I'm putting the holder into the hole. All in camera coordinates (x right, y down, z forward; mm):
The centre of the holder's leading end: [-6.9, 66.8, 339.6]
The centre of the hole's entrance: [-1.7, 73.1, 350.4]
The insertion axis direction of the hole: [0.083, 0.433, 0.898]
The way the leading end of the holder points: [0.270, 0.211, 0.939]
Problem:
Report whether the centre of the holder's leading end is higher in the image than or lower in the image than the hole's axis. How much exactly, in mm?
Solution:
higher, 0.9 mm
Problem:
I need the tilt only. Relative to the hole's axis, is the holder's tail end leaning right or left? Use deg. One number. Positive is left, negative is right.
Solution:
11
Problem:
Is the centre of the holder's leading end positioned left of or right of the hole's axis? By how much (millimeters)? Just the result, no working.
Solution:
left, 4.1 mm
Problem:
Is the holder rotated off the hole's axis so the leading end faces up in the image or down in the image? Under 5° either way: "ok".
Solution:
up
